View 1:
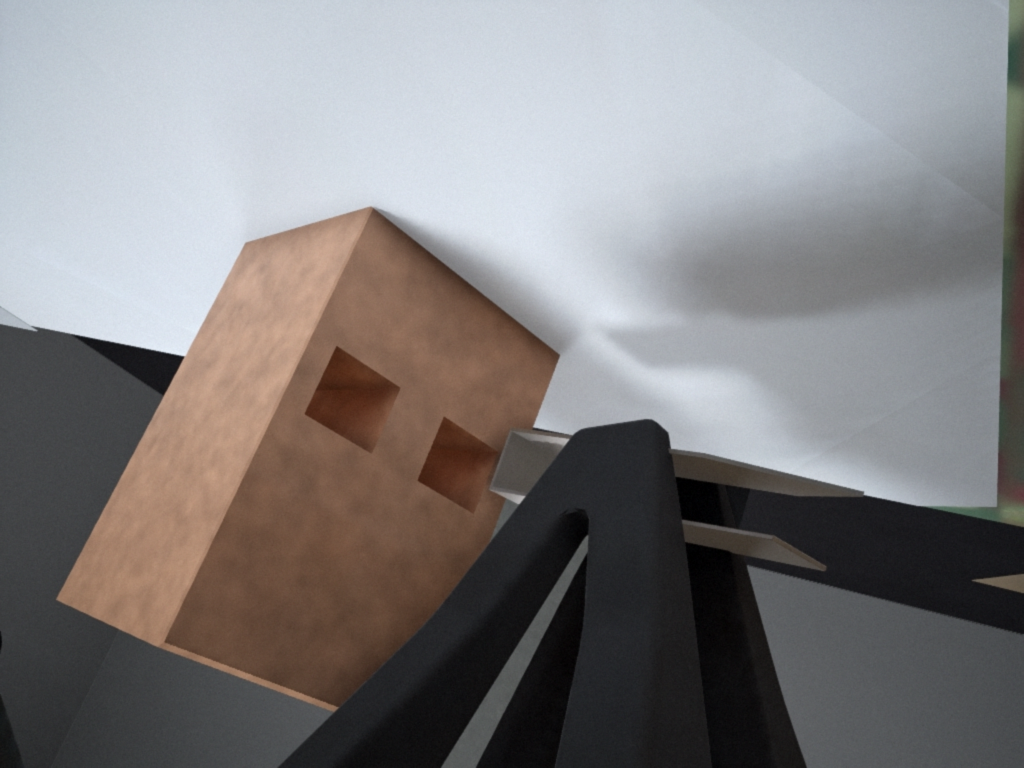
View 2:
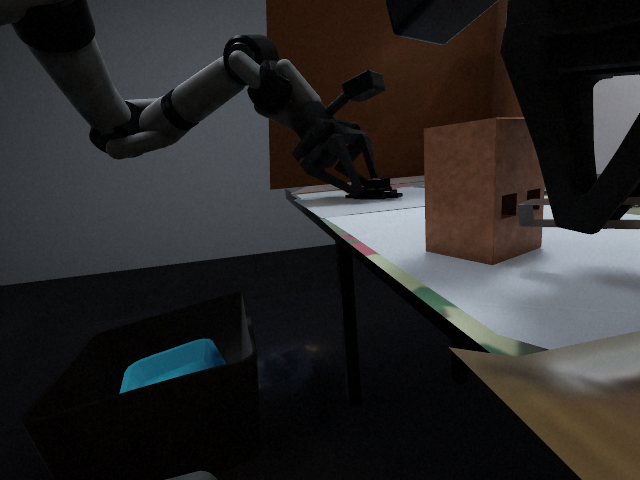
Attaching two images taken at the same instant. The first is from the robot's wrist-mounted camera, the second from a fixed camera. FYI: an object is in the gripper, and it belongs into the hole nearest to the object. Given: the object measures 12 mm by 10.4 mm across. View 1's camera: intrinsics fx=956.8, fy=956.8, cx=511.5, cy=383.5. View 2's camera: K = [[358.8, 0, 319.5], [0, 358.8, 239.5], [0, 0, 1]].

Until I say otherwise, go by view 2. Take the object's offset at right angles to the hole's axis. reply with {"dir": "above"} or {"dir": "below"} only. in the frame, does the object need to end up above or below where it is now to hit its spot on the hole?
{"dir": "above"}
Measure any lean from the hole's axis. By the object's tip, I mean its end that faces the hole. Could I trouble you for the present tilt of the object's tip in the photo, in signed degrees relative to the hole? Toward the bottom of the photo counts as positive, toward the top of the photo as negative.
+4°
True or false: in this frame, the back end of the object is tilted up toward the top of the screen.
True
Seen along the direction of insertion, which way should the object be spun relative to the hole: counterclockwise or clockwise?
It should be spun clockwise.
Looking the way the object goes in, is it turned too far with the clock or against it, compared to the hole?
Against it
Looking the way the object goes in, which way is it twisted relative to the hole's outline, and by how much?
Counterclockwise, 5°
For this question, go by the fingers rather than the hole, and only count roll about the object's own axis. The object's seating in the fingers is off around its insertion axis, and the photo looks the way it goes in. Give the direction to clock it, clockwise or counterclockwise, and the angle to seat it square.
clockwise, 7°
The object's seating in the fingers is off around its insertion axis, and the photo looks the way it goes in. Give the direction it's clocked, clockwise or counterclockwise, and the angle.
counterclockwise, 7°
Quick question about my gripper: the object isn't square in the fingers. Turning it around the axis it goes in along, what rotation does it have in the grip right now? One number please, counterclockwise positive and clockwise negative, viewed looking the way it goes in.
7°
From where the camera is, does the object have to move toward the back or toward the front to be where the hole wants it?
back
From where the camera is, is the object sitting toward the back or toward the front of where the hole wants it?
front
